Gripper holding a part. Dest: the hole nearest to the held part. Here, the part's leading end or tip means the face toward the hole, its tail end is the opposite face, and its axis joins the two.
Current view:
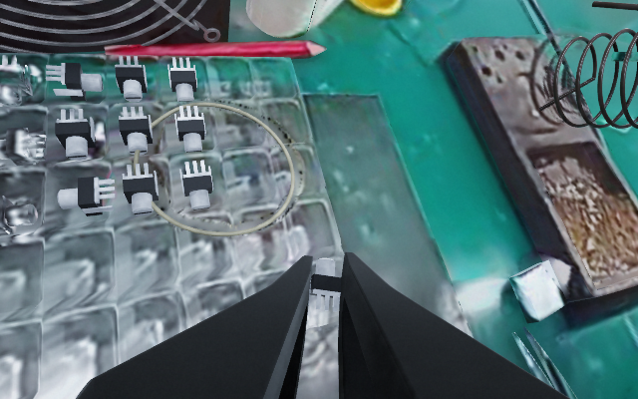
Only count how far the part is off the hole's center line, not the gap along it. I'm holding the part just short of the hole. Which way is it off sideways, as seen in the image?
Left.
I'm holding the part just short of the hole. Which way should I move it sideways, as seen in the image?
Right.
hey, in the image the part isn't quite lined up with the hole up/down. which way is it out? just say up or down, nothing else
down
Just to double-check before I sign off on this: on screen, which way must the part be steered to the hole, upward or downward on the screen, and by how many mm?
Upward, 3 mm
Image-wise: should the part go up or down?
Up
